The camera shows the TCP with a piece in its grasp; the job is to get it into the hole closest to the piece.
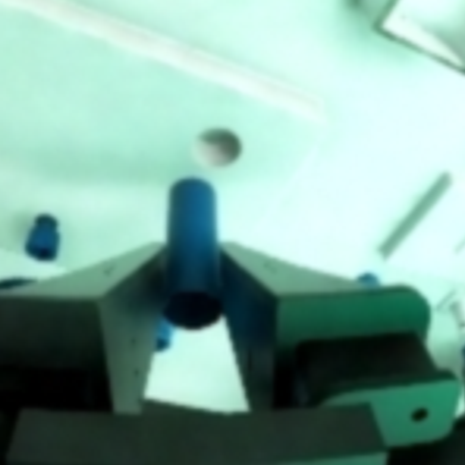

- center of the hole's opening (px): [216, 148]
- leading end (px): [192, 196]
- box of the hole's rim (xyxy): [191, 128, 241, 167]
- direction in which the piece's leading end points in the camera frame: [-0.06, -0.51, 0.85]
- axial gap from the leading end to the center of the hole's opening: 17 mm
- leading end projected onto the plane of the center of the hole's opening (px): [191, 162]
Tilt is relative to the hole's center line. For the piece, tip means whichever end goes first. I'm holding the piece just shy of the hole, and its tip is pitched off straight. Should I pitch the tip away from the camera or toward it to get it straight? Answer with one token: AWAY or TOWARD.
TOWARD
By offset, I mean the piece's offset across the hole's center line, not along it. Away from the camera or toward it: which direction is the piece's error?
Away from the camera.
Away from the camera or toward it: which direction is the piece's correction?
Toward the camera.
